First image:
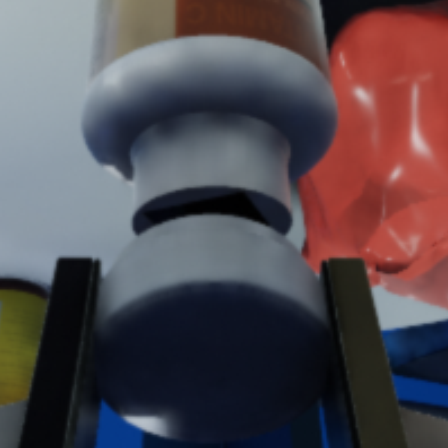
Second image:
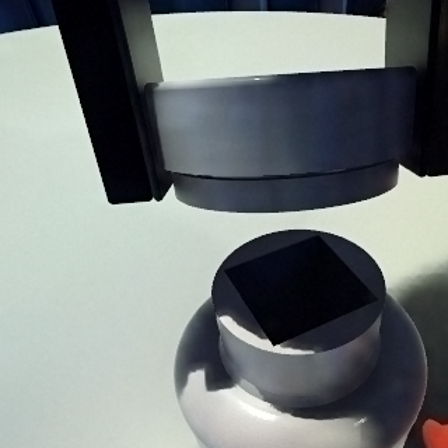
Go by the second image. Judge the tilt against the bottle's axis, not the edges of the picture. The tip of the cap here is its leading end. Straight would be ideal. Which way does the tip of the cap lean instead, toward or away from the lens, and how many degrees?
Toward the lens, 21°

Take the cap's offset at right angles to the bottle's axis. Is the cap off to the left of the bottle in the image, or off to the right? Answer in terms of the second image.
It's off to the left.

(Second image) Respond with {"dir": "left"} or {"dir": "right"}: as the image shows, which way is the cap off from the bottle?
{"dir": "left"}

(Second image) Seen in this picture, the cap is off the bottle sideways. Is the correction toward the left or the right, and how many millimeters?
Toward the right, 1.5 mm

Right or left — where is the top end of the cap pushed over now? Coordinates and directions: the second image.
It is pushed over to the left.

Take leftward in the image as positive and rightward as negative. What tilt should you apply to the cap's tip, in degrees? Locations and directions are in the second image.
2°

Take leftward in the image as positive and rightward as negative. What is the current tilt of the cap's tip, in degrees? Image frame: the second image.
-2°

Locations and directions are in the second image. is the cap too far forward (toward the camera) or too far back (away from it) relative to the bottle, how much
too far back, 7.5 mm

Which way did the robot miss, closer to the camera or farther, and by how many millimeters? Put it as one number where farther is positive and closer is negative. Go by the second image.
+7.5 mm
